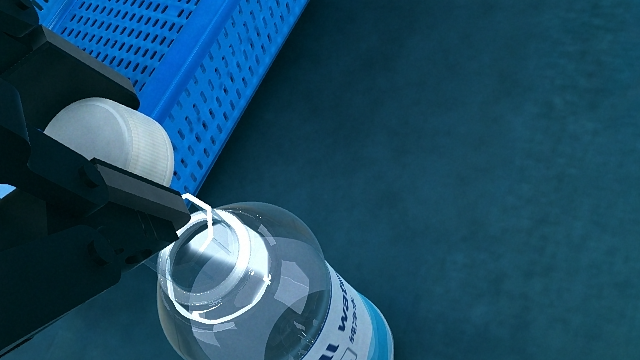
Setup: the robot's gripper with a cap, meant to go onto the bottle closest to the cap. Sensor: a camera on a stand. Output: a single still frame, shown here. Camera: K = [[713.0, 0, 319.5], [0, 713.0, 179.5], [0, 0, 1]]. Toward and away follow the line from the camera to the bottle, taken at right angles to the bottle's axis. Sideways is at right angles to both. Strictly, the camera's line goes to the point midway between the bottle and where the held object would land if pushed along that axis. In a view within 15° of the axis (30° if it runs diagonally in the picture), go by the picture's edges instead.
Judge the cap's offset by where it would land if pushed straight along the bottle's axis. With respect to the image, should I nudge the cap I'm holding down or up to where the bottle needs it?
down
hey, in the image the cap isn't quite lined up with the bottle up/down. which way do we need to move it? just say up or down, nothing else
down
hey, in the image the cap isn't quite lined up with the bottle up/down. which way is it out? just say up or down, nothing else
up
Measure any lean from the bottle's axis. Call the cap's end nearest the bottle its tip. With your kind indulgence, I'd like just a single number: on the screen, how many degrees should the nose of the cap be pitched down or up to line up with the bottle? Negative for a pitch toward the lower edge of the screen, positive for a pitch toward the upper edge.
-11.6°
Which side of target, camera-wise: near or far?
Far.
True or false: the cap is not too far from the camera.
False
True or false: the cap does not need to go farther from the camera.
True
